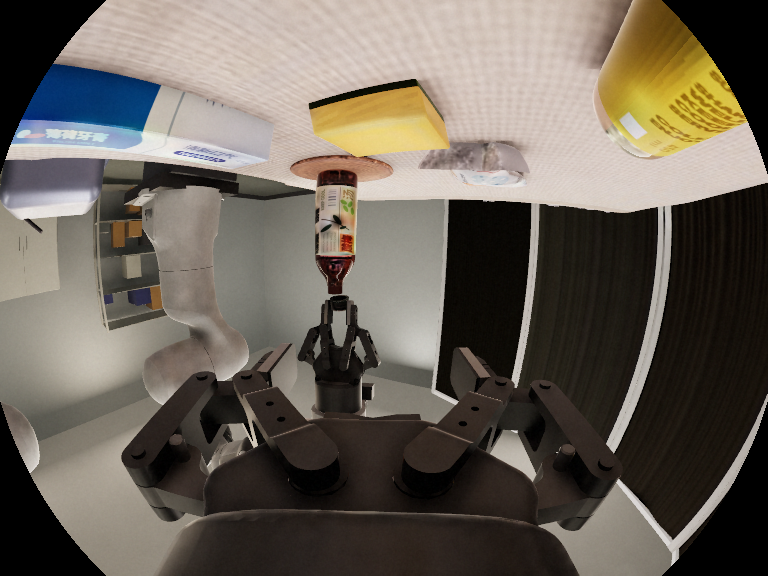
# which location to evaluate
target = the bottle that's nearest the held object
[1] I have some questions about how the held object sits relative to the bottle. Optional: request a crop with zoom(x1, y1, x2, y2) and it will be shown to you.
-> zoom(290, 260, 390, 360)
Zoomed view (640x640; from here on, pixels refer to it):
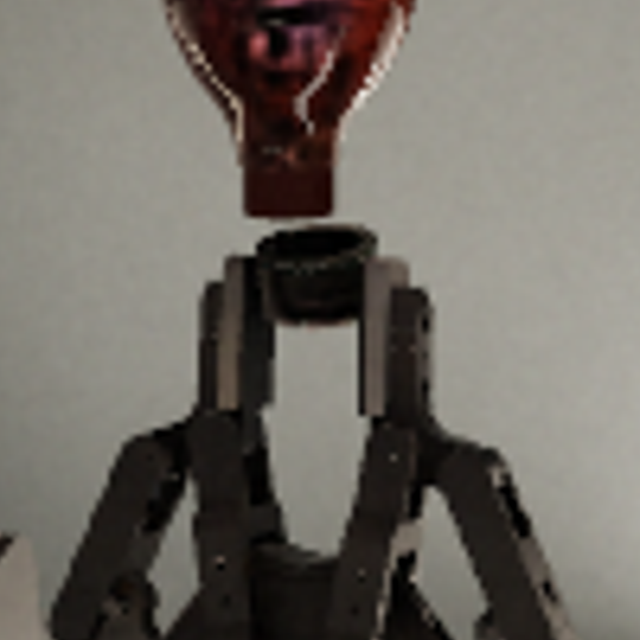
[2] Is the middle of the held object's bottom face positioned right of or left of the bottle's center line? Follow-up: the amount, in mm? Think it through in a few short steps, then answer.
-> Leading end at [316, 242], bottle at [288, 212]
Gap along the axis ≈ 6.7 mm
Pushed straight on, it lands at [316, 215]
Its miss has a component of 27.5 px right
Scale that way ≈ 4.09 px/mm
Offset = 27.5 / 4.09 = 6.7 mm
So: Right, 6.7 mm
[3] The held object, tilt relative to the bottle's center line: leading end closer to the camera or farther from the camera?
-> Closer
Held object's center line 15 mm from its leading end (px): [321, 300]
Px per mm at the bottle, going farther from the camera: 0.8
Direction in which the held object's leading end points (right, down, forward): [-0.04, -0.95, -0.30]
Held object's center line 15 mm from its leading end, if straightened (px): [316, 302]
